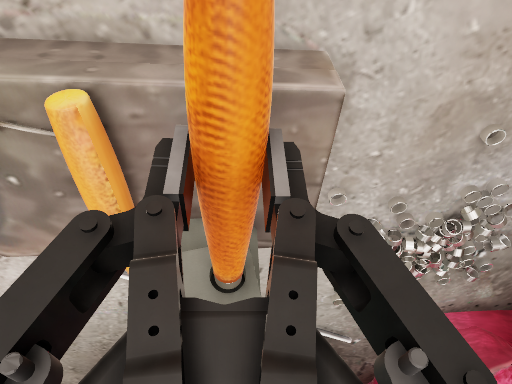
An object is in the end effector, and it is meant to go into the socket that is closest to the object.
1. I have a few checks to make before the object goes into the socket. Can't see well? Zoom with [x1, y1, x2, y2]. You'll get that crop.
[160, 210, 280, 330]
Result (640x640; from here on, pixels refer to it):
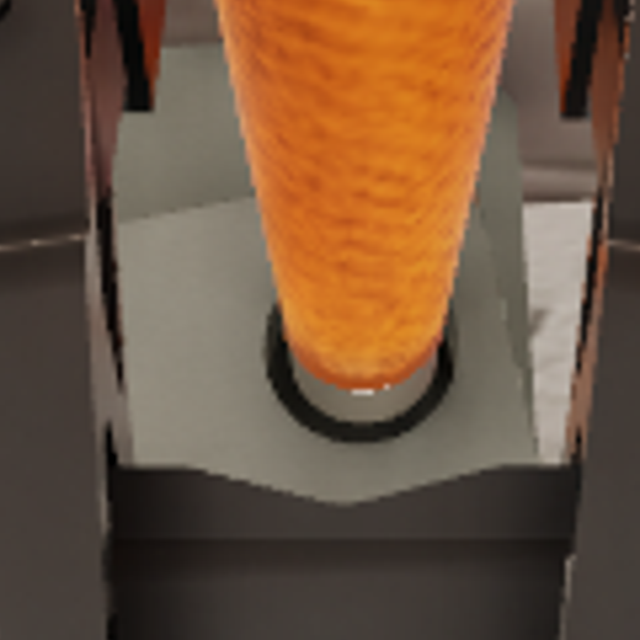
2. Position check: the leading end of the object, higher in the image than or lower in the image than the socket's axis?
lower
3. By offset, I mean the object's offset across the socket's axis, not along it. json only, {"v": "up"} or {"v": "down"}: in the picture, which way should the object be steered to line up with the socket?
{"v": "up"}
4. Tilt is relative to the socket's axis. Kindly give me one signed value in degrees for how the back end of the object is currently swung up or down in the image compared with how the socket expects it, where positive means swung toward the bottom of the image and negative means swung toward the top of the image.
-12°
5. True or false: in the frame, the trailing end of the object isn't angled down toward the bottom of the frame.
True
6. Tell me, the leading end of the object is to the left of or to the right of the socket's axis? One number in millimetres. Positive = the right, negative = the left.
0
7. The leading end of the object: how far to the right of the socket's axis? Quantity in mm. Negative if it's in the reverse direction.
0
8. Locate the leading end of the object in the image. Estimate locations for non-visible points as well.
[363, 360]
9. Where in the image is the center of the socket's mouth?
[361, 345]
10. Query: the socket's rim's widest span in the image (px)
197 px
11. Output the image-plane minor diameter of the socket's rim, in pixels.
191 px
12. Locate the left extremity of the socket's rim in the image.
[263, 343]
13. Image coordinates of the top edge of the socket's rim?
[365, 250]
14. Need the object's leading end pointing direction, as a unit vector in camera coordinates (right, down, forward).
[-0.06, 0.63, 0.78]
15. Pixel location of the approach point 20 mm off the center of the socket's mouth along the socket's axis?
[362, 300]
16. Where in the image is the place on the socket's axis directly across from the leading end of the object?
[361, 338]
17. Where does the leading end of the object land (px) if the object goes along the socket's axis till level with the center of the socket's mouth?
[363, 366]
